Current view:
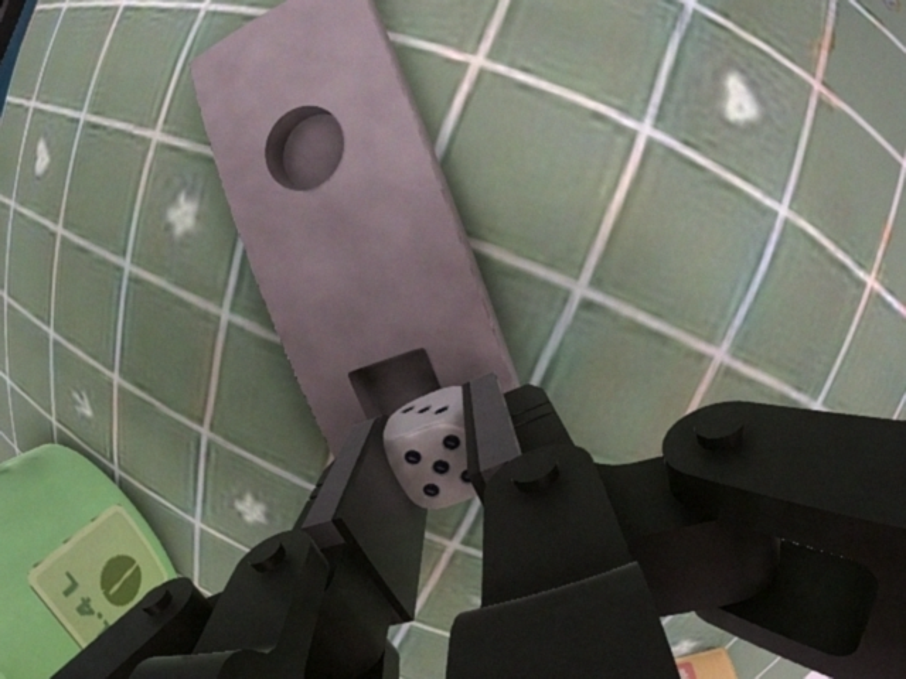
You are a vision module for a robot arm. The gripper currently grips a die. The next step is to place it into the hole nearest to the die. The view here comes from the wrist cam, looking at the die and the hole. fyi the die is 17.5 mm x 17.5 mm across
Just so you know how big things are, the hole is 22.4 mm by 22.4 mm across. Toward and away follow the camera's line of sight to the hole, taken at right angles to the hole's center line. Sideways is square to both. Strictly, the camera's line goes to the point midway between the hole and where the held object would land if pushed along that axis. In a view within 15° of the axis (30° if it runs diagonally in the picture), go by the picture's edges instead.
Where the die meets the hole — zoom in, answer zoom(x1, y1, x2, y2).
zoom(230, 190, 590, 550)
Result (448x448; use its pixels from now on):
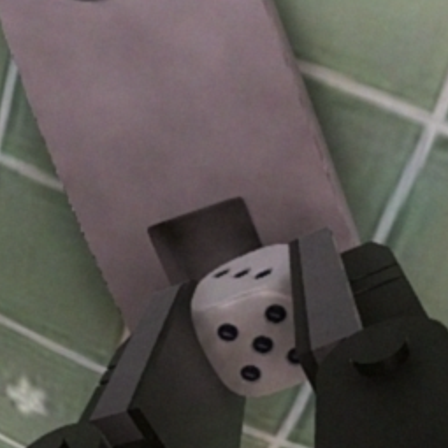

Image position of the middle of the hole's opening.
[212, 260]

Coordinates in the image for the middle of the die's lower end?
[266, 296]

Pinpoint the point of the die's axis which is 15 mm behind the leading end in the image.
[263, 337]

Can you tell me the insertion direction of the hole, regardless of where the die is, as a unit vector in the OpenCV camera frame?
[0.11, -0.25, 0.96]

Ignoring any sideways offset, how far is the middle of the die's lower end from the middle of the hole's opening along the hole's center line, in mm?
18.6 mm

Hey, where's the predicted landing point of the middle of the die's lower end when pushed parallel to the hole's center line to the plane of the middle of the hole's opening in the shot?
[278, 256]

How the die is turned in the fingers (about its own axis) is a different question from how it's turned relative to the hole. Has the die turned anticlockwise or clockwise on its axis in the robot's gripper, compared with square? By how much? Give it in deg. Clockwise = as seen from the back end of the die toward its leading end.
Anticlockwise, 1°

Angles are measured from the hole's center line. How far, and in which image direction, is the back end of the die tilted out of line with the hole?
5° to the right

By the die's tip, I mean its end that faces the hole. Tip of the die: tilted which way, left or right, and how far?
5° to the left

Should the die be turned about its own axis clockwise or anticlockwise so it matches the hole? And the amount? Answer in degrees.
Clockwise, 4°

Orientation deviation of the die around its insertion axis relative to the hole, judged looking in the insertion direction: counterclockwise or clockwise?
counterclockwise

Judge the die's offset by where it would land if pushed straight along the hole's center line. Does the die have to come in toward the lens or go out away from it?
out

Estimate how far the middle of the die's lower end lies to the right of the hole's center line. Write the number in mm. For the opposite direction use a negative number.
12.0

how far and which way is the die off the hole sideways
12.0 mm right

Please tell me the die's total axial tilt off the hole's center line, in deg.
6°
